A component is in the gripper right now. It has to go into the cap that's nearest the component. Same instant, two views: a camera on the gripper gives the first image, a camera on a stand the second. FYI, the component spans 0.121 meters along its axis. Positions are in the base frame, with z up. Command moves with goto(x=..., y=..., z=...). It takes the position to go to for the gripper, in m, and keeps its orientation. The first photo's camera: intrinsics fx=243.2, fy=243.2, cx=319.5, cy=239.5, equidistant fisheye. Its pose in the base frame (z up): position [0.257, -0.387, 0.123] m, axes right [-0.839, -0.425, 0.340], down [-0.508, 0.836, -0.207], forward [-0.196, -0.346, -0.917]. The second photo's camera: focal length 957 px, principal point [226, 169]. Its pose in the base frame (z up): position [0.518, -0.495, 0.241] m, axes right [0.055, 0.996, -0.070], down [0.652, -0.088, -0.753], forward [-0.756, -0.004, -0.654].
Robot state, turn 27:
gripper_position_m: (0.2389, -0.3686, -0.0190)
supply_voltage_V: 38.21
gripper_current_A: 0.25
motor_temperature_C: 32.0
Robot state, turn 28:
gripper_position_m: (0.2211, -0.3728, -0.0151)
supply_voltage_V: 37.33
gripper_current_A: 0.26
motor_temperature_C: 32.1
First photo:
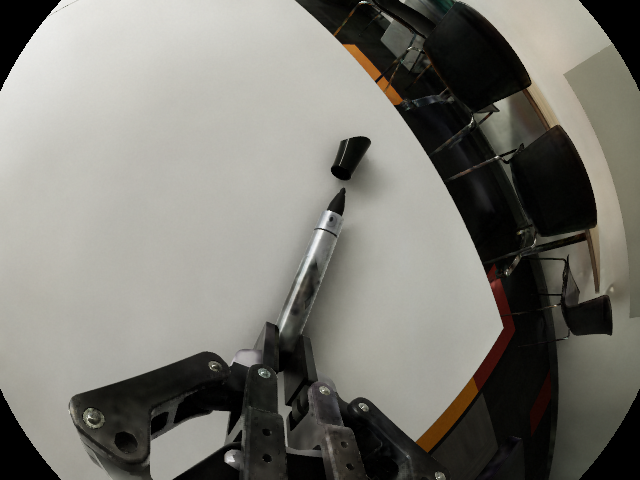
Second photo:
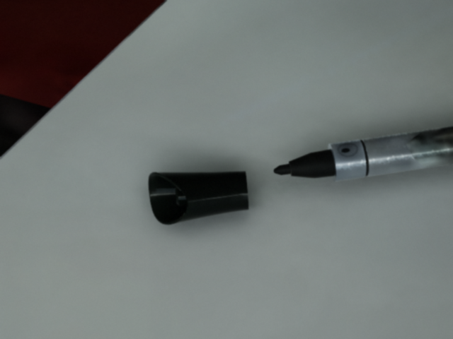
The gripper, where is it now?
(0.2211, -0.3728, -0.0151)
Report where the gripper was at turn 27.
(0.2389, -0.3686, -0.0190)
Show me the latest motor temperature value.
32.1 C
